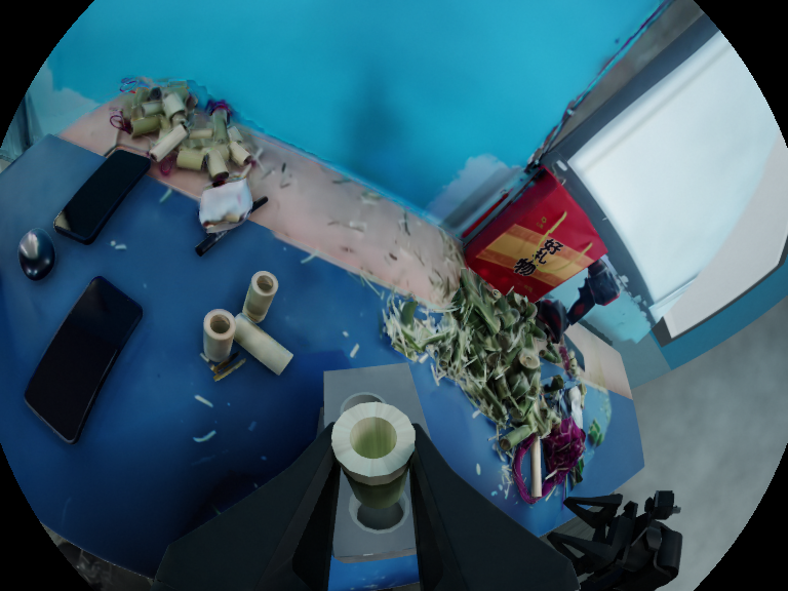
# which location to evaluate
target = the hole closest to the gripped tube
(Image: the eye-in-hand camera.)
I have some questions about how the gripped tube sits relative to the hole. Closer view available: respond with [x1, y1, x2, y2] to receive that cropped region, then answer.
[280, 340, 500, 560]
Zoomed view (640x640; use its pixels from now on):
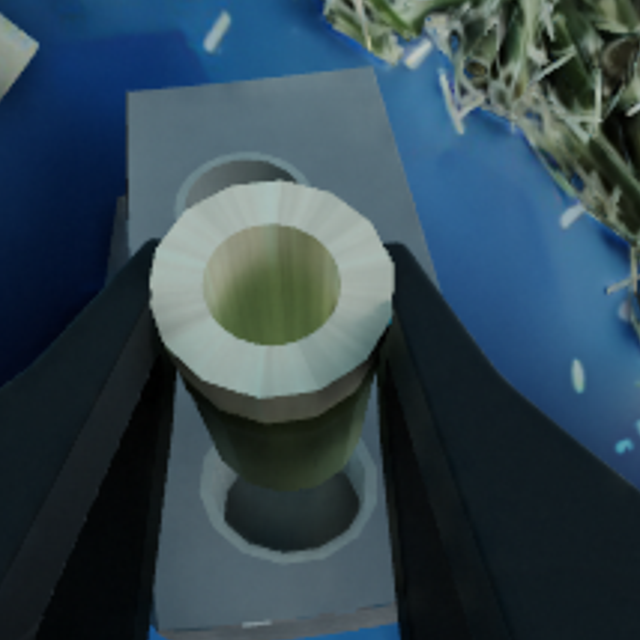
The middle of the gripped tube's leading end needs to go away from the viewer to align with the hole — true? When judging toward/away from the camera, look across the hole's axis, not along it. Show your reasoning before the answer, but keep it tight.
Leading end at [285, 422], hole at [288, 482]
Gap along the axis ≈ 34.3 mm
Pushed straight in, it lands at [291, 473]
Its miss has a component of 8.8 px away from the viewer
Scale that way ≈ 4.31 px/mm
Offset = 8.8 / 4.31 = 2.0 mm
Answer: no
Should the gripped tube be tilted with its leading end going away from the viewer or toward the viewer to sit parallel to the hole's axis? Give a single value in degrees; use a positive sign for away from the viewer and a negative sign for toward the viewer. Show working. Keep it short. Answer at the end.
Leading end at [285, 422]
50 mm back along its center line: [274, 326]
If it were straight, that would be at [272, 295]
The difference has a component of 31.2 px toward the viewer
At about 6.88 px/mm, that's 31.2 / 6.88 = 4.5 mm
Its back end leans asin(4.5 / 50) = 5° that way, so its leading end points away from the viewer
Answer: -5
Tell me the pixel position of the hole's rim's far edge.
[281, 415]
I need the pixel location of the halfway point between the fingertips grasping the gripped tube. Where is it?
[276, 274]
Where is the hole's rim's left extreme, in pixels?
[210, 488]
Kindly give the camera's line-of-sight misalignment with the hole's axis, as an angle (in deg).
15°
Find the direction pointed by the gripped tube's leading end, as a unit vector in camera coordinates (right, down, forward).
[-0.02, 0.79, 0.62]
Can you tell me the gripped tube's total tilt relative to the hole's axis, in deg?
5°
